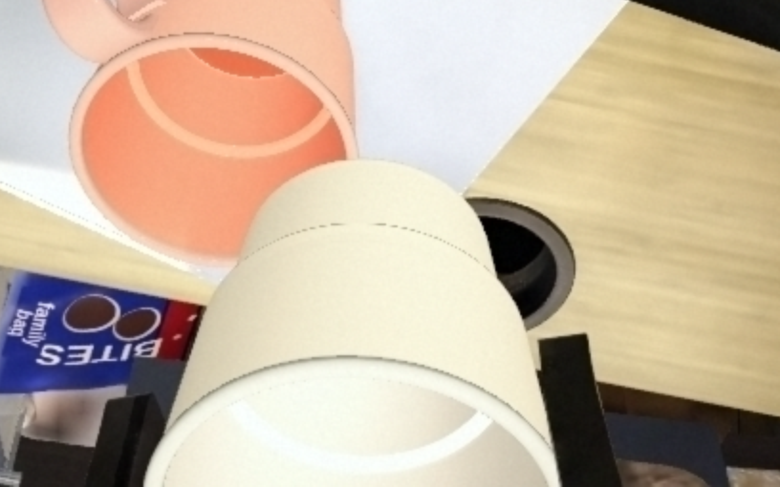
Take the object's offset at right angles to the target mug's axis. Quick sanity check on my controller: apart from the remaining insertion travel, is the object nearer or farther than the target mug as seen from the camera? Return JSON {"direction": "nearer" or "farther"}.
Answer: {"direction": "nearer"}
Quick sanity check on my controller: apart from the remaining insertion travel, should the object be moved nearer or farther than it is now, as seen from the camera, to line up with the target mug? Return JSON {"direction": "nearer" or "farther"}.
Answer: {"direction": "farther"}
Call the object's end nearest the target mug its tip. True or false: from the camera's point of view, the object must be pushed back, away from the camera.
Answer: True
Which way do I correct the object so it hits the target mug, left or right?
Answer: left
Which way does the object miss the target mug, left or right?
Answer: right
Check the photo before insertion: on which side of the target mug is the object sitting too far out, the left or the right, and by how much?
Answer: The right, 33.6 mm
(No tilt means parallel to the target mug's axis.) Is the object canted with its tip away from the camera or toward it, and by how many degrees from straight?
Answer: Tip away from the camera, 6.4°
